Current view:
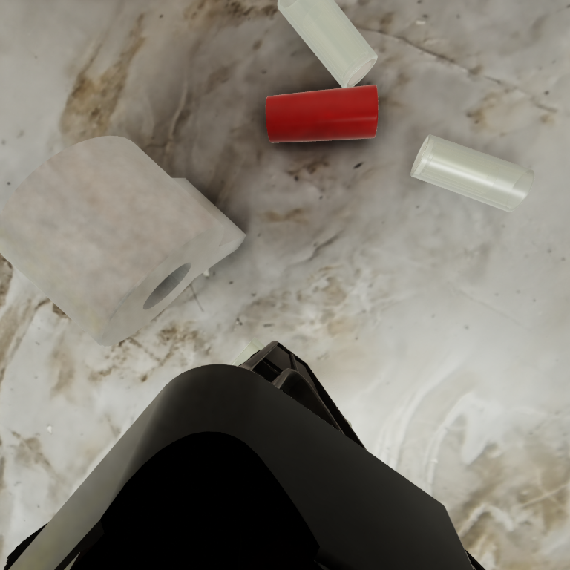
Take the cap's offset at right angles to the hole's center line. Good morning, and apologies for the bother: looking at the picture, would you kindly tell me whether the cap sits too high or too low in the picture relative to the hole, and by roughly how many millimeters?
Too low, by 2 mm
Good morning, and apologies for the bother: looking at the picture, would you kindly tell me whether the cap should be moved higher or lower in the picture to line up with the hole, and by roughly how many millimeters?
Higher, by 2 mm
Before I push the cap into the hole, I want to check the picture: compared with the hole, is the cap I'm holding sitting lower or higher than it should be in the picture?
lower
